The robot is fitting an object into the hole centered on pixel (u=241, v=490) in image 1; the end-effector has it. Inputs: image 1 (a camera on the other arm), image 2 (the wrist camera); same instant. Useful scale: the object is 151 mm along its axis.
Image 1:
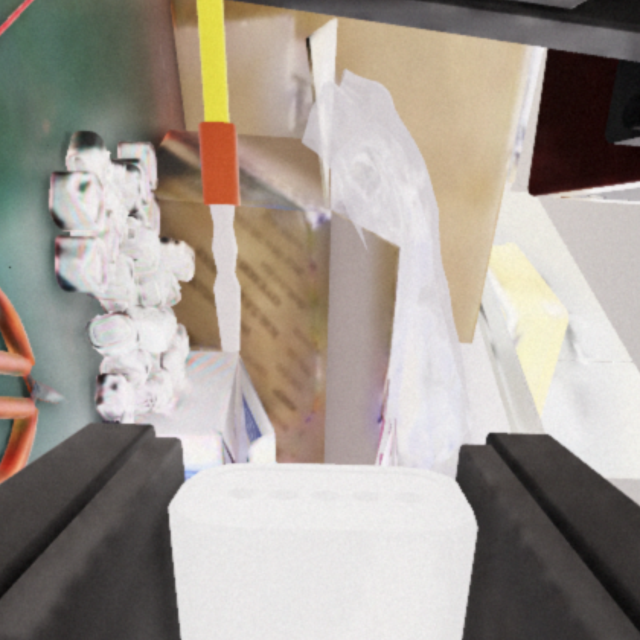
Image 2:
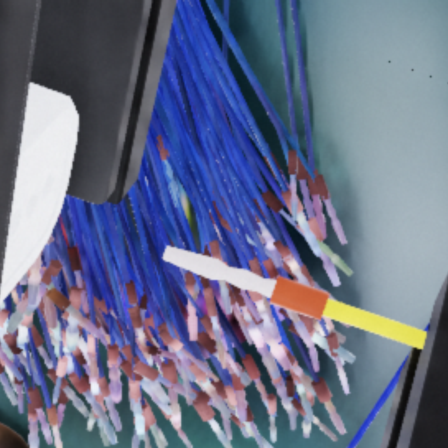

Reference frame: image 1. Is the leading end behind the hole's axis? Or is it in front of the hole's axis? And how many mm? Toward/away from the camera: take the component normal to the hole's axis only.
Behind, 4 mm
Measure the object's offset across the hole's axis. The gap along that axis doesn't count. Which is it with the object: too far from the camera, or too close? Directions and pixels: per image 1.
Too far from the camera, 4 mm.
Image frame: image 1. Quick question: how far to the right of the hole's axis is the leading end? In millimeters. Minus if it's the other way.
0
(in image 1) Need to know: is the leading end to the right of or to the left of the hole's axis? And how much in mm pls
0 mm
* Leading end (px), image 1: (230, 350)
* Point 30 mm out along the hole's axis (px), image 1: (226, 119)
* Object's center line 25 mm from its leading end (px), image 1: (210, 8)
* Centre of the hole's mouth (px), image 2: (51, 185)
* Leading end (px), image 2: (165, 252)
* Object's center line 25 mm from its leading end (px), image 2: (389, 328)
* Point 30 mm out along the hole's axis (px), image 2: (330, 284)
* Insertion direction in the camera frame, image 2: [-0.94, -0.33, -0.09]
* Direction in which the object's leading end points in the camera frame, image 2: [-0.94, -0.32, -0.10]
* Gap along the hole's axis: 13 mm
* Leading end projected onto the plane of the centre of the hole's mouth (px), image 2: (49, 212)
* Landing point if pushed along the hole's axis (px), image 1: (236, 477)
